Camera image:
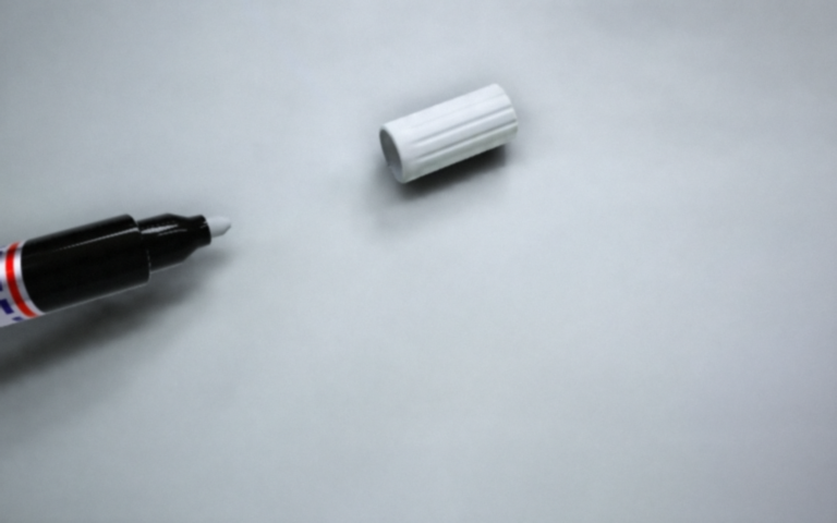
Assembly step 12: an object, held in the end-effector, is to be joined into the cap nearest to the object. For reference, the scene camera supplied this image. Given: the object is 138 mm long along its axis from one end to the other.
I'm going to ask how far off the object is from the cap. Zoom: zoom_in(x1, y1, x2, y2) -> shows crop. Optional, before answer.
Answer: zoom_in(60, 50, 440, 430)
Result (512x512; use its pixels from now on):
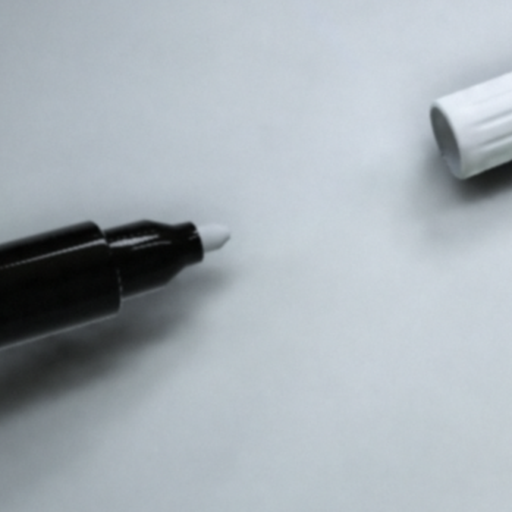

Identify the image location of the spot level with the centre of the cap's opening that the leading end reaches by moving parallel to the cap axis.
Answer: [453, 146]

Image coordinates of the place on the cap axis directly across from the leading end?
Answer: [224, 225]

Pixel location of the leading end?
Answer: [230, 232]

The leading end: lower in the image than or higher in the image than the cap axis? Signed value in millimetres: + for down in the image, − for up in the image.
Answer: 1

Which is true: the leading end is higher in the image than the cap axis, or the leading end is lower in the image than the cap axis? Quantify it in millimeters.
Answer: Lower, 1 mm

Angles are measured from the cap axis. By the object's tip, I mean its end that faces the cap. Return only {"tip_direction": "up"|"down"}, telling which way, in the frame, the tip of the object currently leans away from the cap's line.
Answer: {"tip_direction": "down"}

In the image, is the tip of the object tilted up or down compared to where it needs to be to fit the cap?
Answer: down

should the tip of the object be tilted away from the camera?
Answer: no

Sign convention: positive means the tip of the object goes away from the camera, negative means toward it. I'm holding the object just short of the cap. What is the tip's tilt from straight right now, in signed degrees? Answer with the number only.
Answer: 10

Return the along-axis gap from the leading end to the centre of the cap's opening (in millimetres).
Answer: 38 mm

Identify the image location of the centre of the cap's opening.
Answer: [446, 140]
